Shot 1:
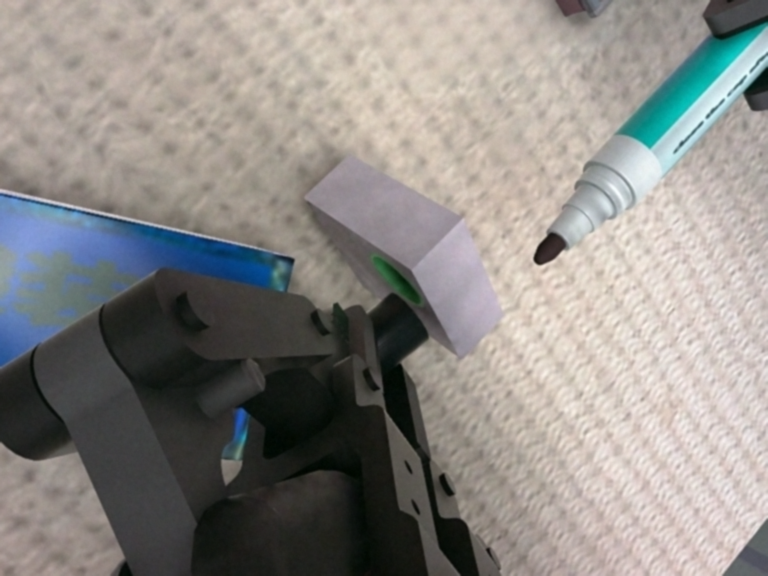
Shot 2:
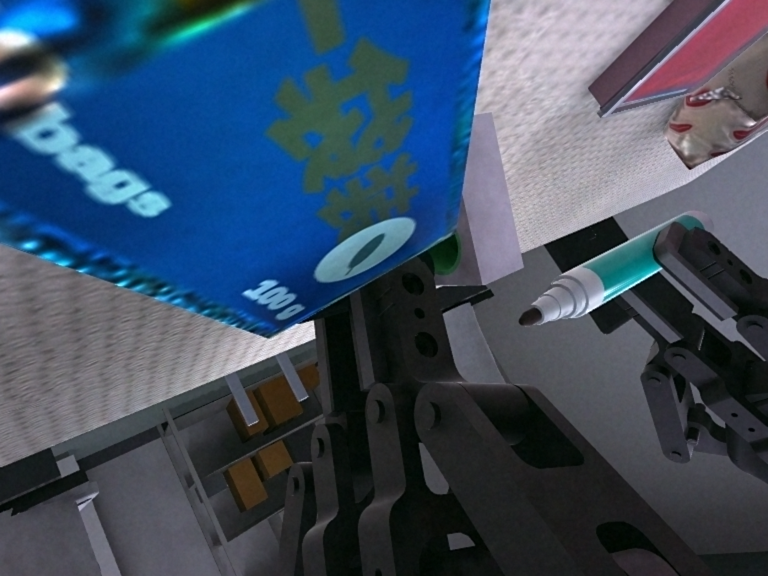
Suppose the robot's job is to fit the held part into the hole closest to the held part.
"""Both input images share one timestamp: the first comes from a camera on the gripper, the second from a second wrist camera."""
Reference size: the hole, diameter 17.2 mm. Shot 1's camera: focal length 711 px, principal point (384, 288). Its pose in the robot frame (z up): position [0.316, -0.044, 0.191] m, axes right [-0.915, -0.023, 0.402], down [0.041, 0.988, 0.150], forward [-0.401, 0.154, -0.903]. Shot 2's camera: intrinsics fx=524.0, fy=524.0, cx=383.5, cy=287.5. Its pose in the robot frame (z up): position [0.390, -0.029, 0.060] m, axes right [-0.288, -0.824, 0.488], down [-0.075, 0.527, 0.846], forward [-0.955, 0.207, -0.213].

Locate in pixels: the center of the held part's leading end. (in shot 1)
(410, 315)

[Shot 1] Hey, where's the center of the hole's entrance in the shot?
(396, 280)

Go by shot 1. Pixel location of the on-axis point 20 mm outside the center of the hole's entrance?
(343, 334)

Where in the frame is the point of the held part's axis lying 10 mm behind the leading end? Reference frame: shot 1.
(381, 339)

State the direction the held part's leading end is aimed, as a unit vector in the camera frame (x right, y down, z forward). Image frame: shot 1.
[0.77, -0.61, 0.18]

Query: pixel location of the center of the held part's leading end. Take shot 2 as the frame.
(416, 267)

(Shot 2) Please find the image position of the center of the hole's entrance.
(436, 243)

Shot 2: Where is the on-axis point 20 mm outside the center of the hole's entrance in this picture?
(384, 261)

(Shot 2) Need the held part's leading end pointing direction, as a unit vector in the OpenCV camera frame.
[0.75, -0.20, 0.63]

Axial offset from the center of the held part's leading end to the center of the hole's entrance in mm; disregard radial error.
3.7 mm

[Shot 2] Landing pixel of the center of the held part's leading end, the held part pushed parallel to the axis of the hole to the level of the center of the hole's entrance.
(425, 263)

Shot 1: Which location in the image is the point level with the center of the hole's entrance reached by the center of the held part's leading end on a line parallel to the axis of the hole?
(420, 305)

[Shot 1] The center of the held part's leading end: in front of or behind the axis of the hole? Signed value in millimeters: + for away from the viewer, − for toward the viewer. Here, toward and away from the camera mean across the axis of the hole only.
+2.0

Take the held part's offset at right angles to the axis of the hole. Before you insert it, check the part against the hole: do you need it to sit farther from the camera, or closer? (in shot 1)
Closer

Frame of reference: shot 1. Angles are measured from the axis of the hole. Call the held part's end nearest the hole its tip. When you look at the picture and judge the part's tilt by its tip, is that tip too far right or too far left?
The tip is too far right.

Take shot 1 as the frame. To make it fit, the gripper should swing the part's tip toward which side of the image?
Left

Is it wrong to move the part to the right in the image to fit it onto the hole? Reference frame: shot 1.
Yes

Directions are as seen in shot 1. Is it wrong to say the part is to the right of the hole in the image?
No

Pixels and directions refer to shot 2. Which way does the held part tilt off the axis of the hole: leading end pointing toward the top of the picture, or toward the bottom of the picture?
Down
